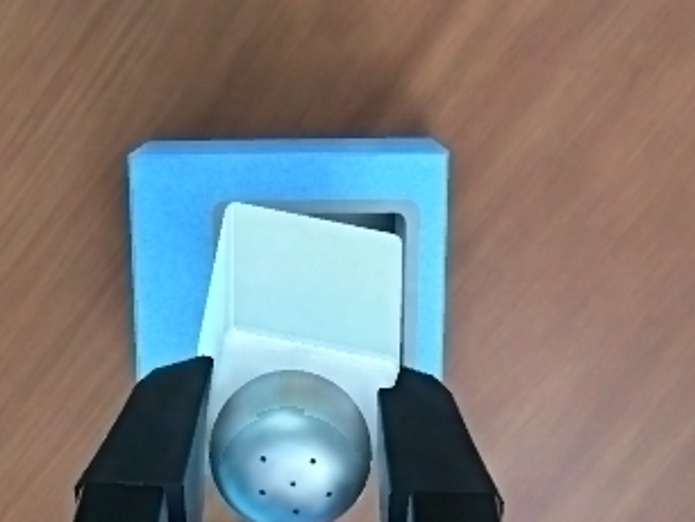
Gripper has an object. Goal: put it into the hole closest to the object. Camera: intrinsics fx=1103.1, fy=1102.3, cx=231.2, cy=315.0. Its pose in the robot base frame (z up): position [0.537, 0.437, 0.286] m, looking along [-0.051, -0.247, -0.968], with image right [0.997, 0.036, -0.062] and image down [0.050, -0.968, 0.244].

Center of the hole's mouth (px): (315, 297)
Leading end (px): (297, 293)
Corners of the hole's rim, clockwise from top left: (225, 213), (406, 212), (402, 378), (228, 377)
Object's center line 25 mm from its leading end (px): (296, 344)
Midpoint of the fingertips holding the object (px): (293, 408)
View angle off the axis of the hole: 13°
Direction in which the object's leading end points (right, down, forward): [0.06, -0.41, 0.91]
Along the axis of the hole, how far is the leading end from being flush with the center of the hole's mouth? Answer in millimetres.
Unclear from nearly end-on: about 8 to 35 mm. A side view would settle it.
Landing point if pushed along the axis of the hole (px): (297, 270)
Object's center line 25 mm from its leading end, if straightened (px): (297, 323)
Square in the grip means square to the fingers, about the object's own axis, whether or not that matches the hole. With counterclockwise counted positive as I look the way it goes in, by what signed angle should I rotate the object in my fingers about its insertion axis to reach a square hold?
12°
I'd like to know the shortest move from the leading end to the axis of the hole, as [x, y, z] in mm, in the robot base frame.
[4.4, -6.2, 0.0]
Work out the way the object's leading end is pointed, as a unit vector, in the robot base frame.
[-0.01, 0.17, -0.99]
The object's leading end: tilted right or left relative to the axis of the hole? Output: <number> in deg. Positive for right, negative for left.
0
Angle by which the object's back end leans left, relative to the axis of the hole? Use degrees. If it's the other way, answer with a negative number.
0
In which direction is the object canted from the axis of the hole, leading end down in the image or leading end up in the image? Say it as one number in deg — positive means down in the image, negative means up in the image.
-10
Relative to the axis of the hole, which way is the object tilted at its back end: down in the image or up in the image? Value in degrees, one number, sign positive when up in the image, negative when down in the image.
-10
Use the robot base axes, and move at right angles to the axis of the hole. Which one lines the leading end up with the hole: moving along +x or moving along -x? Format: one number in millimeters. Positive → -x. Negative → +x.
-4.4
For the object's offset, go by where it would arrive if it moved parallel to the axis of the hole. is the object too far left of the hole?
yes
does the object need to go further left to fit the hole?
no
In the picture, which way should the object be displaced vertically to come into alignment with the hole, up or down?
Down
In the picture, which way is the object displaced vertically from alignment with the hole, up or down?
Up
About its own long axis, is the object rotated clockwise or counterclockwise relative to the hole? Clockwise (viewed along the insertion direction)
Clockwise
